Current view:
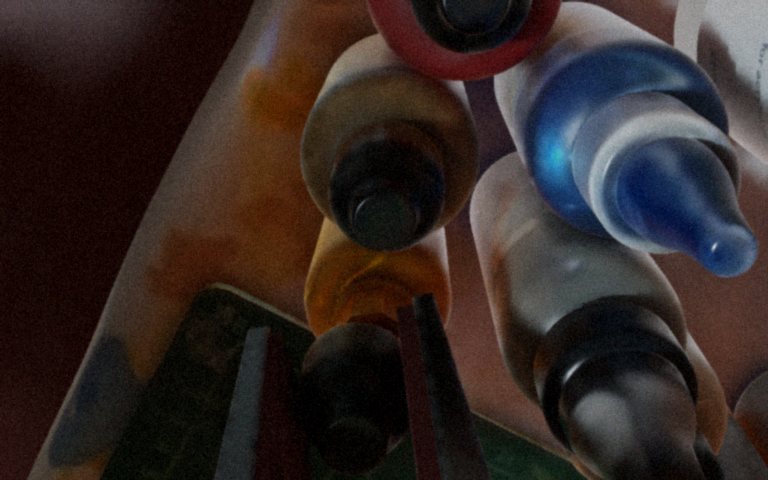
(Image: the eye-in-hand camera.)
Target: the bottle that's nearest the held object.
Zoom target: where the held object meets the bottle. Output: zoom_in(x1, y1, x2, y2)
zoom_in(190, 200, 470, 480)
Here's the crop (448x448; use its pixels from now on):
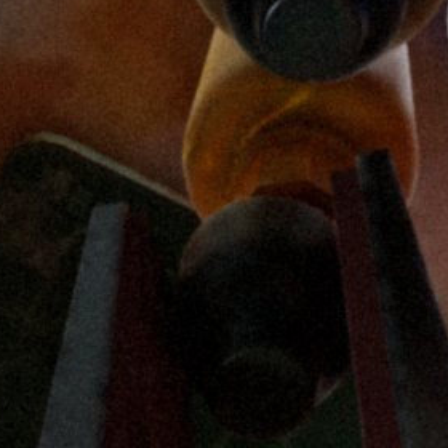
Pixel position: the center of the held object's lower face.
(268, 276)
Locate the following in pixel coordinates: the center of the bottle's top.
(293, 237)
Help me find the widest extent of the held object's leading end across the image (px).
177 px
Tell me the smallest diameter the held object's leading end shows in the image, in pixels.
160 px
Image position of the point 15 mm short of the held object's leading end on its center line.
(265, 343)
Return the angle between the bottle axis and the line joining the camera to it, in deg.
27.0°
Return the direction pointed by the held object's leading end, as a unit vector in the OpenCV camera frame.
[-0.01, -0.31, 0.95]
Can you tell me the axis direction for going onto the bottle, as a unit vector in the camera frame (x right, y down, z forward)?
[0.03, -0.34, 0.94]
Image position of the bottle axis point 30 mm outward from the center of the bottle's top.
(280, 378)
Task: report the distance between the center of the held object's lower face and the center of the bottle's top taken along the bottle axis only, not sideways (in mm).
11.4 mm
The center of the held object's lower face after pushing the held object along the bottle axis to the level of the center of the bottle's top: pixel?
(274, 229)
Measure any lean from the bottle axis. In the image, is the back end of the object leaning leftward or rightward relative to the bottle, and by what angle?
Rightward, 2.2°
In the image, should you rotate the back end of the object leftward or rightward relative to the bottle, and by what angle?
Leftward, 2.2°
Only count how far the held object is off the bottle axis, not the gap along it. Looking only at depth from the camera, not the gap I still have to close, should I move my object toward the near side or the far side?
Toward the far side.
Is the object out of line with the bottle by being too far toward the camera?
Yes
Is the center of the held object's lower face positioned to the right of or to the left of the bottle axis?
left
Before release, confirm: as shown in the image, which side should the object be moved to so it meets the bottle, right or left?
Right
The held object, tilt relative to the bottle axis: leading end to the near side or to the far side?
far side
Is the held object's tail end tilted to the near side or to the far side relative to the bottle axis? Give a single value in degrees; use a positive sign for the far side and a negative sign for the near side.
-2.6
